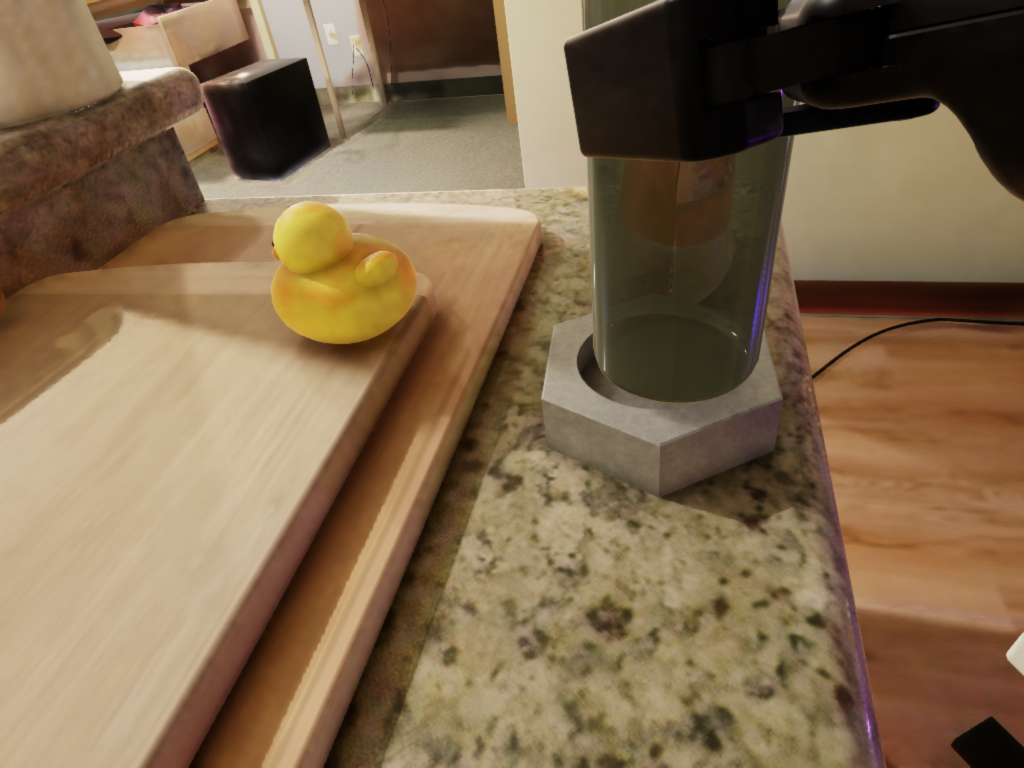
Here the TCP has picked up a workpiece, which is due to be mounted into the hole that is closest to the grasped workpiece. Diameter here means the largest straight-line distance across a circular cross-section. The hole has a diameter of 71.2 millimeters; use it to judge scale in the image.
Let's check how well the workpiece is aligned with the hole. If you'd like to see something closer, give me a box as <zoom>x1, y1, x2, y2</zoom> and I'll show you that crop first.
<zoom>390, 140, 880, 630</zoom>
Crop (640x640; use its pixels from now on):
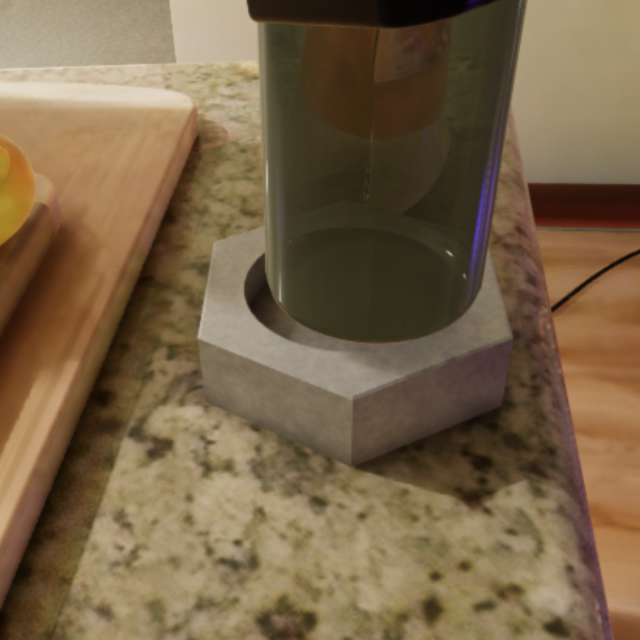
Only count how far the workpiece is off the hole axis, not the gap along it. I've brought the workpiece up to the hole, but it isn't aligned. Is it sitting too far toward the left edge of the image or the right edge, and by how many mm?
The right edge, 7 mm
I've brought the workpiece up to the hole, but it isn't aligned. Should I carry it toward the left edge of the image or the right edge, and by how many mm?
The left edge, 7 mm
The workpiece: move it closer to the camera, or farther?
Farther
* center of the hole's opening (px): [347, 283]
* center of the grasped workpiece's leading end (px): [370, 287]
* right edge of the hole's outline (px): [457, 285]
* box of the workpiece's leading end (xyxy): [277, 236, 467, 347]
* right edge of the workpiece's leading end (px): [467, 290]
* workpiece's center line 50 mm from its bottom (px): [378, 152]
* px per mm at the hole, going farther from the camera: 1.7
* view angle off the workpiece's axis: 53.4 degrees
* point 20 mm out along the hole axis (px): [348, 234]
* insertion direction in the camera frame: [0.12, 0.78, 0.61]
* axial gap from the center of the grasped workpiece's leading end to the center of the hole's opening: 4 mm
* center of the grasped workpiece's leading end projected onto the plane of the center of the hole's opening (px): [370, 296]
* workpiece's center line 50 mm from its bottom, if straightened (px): [375, 152]
